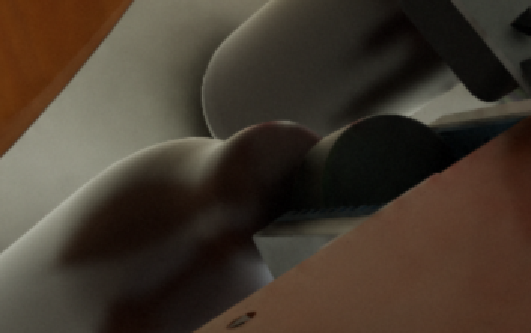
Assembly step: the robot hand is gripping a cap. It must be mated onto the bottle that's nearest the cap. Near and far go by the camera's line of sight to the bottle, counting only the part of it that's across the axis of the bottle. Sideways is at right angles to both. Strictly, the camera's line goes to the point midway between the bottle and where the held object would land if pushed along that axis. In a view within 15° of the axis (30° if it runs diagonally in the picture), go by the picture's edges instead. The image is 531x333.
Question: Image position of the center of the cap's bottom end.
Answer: (363, 207)
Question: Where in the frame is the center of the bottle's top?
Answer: (293, 177)
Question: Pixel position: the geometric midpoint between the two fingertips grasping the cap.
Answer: (379, 225)
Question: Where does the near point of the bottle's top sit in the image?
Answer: (251, 201)
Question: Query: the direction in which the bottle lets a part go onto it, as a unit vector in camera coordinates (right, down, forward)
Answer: [-0.38, 0.29, 0.88]
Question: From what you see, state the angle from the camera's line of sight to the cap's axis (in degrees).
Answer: 29.9°
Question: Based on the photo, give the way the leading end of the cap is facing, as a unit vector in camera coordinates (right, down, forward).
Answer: [-0.39, 0.24, 0.89]
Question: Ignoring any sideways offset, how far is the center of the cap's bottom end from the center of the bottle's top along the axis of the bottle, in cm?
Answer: 0.34 cm
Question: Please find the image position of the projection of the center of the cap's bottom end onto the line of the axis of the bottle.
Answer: (300, 173)
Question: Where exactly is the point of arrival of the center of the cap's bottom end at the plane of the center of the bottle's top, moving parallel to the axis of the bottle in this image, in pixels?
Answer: (355, 211)
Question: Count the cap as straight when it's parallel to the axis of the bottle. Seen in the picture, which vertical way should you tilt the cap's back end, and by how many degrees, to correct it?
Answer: Up, 3.4°
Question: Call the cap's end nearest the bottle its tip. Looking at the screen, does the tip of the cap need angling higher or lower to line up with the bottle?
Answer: Lower
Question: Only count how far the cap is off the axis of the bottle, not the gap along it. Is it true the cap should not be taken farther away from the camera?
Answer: Yes
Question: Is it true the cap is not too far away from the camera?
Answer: No
